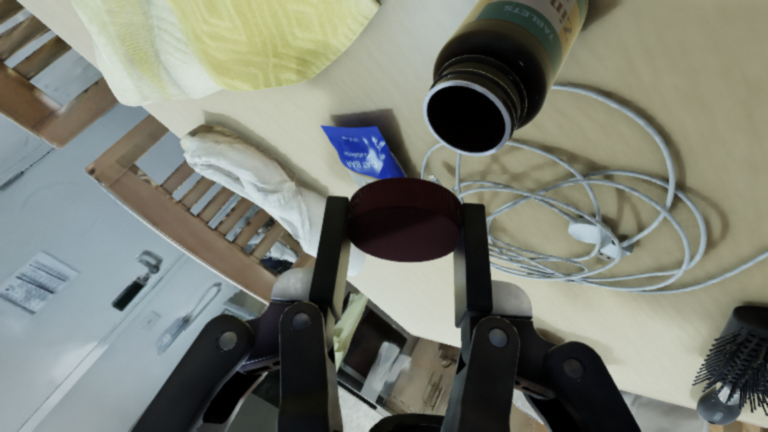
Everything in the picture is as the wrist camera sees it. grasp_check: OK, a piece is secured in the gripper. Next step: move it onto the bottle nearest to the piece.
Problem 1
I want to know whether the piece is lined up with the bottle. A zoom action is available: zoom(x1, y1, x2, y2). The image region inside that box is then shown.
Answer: zoom(310, 40, 600, 330)
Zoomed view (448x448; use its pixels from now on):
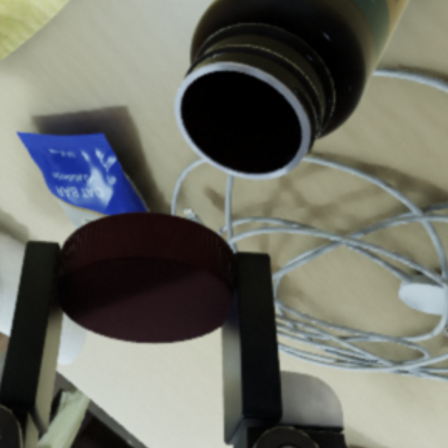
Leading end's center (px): [147, 266]
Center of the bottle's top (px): [238, 126]
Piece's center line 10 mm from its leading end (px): [144, 303]
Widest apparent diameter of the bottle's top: 144 px
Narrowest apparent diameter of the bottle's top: 106 px
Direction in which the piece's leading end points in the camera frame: [0.08, -0.84, 0.53]
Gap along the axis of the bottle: 40 mm
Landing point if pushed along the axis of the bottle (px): [217, 153]
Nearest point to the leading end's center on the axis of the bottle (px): [164, 245]

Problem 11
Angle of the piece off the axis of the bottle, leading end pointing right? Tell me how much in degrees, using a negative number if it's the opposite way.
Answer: -24

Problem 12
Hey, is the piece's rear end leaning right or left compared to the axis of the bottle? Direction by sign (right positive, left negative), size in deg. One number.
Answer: 24

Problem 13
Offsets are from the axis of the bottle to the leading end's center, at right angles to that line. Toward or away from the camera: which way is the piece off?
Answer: Away from the camera

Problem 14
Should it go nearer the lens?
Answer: Yes

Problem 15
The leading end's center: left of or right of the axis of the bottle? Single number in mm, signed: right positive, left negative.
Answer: -1

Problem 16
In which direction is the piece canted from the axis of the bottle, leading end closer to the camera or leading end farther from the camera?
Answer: Farther

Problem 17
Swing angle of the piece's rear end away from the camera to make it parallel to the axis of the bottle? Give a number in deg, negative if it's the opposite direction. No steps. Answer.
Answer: 8
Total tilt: 25°
